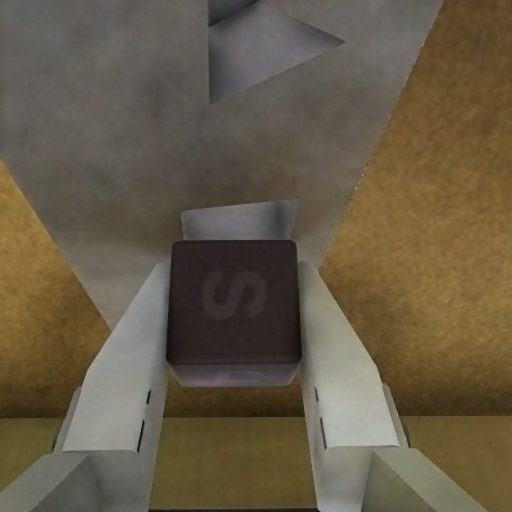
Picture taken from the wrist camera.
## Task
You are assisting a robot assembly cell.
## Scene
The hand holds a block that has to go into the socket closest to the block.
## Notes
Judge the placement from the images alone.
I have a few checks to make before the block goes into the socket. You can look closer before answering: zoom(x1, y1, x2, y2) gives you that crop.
zoom(150, 120, 440, 410)
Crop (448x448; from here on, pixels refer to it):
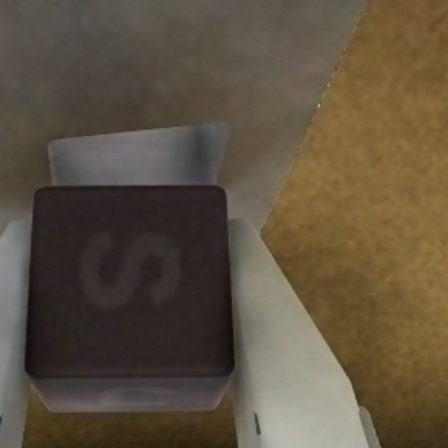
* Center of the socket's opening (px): (137, 172)
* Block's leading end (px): (131, 218)
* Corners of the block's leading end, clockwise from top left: (33, 181), (226, 180), (212, 249), (52, 250)
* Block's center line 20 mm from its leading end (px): (131, 327)
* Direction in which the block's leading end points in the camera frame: [-0.01, -0.91, 0.40]
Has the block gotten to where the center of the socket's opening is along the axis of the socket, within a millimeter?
No
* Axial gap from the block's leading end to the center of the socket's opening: 11.4 mm
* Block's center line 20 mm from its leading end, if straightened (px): (148, 325)
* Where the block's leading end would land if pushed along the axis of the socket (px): (123, 163)
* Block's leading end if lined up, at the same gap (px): (146, 227)
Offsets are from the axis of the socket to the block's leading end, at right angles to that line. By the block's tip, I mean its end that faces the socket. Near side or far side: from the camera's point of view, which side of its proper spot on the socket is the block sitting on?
Near side
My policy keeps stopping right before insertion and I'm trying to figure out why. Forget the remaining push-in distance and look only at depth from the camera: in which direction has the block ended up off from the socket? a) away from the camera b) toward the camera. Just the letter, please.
b
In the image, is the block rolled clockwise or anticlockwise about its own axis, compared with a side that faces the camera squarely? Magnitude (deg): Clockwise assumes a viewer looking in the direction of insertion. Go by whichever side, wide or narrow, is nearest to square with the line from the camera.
1 deg anticlockwise
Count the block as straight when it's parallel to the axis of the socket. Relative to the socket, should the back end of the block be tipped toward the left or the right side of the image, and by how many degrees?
Toward the right side, 8 degrees
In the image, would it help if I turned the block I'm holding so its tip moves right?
No
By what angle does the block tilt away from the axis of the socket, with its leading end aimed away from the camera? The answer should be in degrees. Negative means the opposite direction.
1
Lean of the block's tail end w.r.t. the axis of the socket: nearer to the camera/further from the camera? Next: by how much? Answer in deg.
1 deg nearer
